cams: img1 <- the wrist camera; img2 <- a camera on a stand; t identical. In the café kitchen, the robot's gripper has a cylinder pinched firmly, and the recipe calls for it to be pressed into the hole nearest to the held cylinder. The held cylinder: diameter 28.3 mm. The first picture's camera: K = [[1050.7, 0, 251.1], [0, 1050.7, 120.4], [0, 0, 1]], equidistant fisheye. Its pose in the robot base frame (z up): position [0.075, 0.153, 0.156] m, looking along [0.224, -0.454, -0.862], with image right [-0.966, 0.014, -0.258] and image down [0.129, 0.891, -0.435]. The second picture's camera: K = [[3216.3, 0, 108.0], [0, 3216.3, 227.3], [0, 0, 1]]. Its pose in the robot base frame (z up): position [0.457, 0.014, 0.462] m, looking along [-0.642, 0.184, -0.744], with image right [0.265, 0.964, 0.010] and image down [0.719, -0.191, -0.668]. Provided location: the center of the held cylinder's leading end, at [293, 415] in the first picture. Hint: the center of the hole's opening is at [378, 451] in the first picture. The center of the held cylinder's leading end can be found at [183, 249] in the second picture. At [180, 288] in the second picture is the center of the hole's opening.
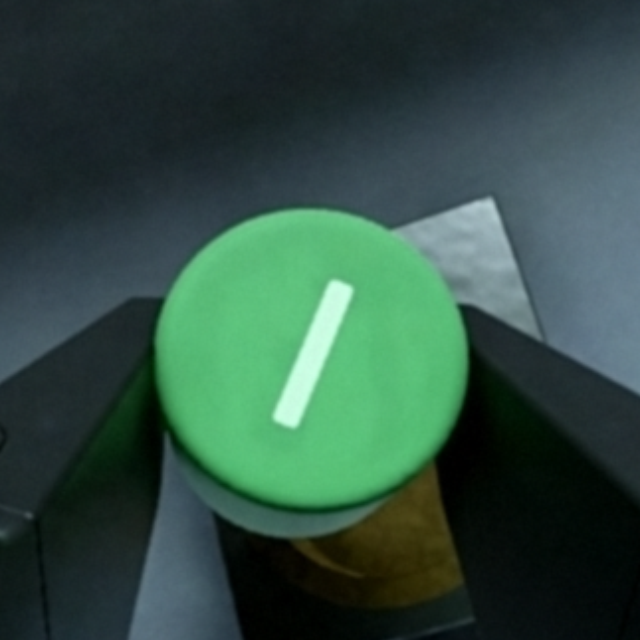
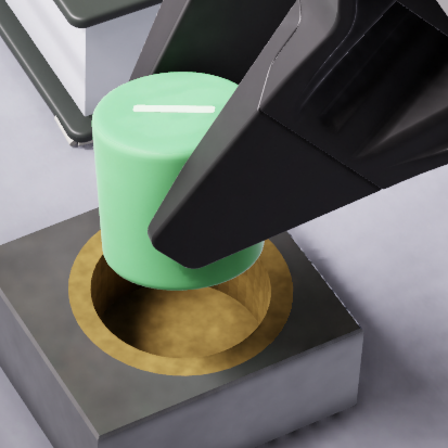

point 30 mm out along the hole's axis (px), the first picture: [335, 410]
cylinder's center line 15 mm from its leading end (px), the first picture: [302, 386]
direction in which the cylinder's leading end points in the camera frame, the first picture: [-0.03, 0.46, 0.89]
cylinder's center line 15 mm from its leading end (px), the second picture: [178, 176]
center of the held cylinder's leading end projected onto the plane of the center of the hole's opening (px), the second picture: [180, 318]
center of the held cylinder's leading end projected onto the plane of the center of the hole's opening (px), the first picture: [325, 440]

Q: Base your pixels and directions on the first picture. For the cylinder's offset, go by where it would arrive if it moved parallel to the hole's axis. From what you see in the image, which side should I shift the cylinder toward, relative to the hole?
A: The right

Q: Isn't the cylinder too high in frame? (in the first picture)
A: Yes

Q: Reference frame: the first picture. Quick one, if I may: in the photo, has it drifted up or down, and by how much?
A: Up, 2 mm

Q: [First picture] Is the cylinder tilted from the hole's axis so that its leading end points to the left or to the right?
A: left

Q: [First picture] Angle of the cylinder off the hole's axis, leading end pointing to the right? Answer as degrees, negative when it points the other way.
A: -16.5

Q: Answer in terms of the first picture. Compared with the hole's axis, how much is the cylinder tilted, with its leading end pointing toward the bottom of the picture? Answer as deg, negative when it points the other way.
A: +0.5

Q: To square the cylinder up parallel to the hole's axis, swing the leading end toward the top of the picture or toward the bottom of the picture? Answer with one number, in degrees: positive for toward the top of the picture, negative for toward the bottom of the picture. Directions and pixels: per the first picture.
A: +0.5
